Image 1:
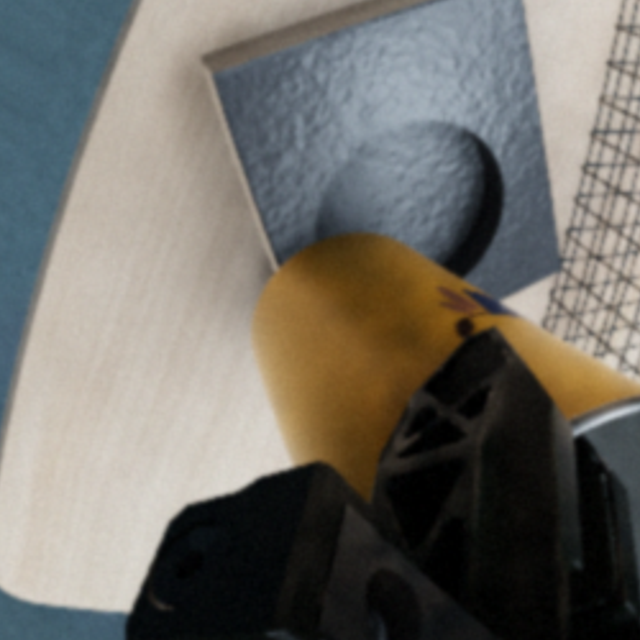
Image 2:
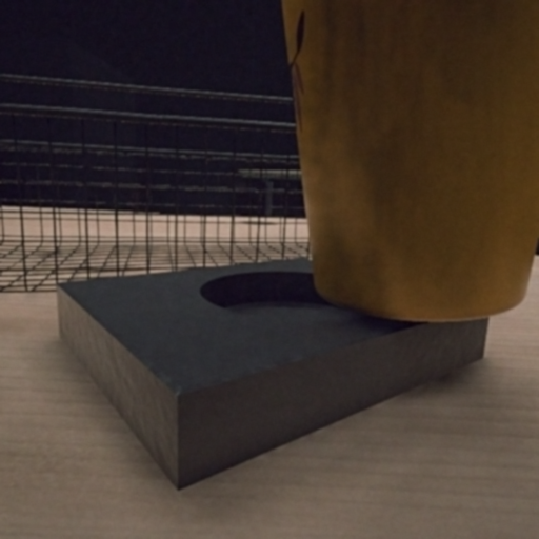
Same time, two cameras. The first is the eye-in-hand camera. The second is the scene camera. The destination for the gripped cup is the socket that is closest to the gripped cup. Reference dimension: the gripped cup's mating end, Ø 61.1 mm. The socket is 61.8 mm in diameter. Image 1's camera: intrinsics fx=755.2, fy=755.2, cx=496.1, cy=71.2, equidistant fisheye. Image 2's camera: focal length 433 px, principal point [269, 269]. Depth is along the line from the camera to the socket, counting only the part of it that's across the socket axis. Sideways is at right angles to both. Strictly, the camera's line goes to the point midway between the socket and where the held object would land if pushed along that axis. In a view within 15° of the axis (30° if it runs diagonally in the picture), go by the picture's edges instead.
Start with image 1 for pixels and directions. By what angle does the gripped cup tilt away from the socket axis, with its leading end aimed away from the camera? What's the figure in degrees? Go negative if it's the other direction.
3
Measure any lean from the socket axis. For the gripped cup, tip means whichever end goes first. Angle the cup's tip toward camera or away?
toward
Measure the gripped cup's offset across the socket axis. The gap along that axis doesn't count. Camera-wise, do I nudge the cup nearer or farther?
nearer
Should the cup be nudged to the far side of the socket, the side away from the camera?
No
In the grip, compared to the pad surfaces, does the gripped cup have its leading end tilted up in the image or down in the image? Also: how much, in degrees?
10° up
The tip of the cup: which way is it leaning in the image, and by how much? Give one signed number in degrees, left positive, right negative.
3°
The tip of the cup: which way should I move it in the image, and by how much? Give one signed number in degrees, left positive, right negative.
-3°
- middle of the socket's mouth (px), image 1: [414, 218]
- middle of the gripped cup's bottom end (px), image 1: [344, 320]
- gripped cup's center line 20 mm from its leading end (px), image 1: [371, 353]
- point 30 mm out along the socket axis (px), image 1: [462, 266]
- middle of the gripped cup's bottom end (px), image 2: [412, 292]
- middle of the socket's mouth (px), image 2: [294, 290]
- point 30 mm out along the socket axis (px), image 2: [298, 198]
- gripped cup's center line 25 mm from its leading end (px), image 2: [415, 209]
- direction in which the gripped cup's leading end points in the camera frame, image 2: [0.04, 0.98, 0.21]
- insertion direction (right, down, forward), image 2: [-0.04, 0.98, 0.20]
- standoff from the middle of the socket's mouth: 4 mm
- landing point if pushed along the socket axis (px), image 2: [411, 304]
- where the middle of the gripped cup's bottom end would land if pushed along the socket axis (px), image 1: [339, 313]
